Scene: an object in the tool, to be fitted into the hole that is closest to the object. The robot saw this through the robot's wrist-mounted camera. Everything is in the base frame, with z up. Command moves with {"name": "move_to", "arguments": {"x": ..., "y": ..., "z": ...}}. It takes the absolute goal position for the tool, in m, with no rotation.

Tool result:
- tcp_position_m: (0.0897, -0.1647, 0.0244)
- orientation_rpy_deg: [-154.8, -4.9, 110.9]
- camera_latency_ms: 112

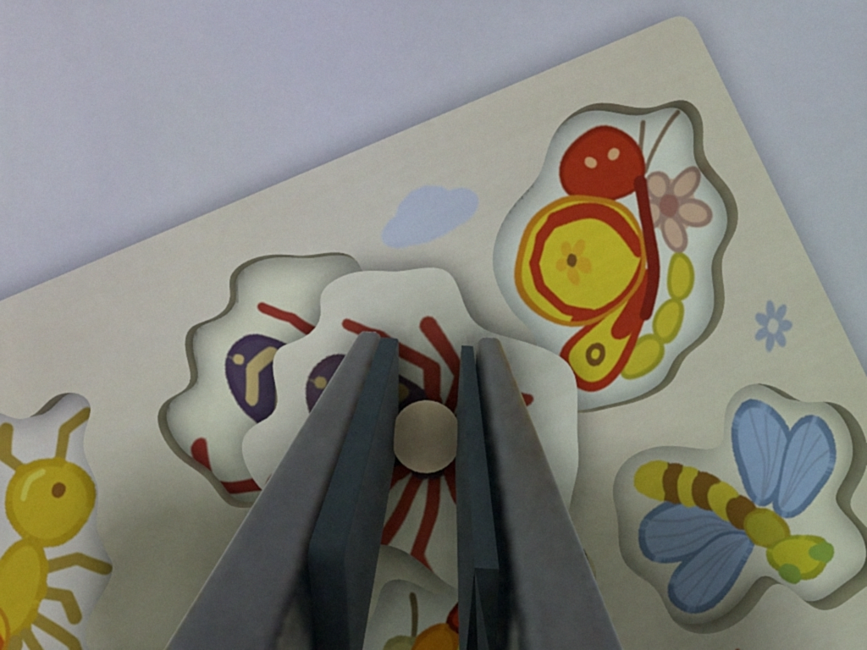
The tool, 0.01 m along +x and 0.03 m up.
{"name": "move_to", "arguments": {"x": 0.0997, "y": -0.1647, "z": 0.0544}}
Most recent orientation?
[-154.8, -4.9, 110.9]
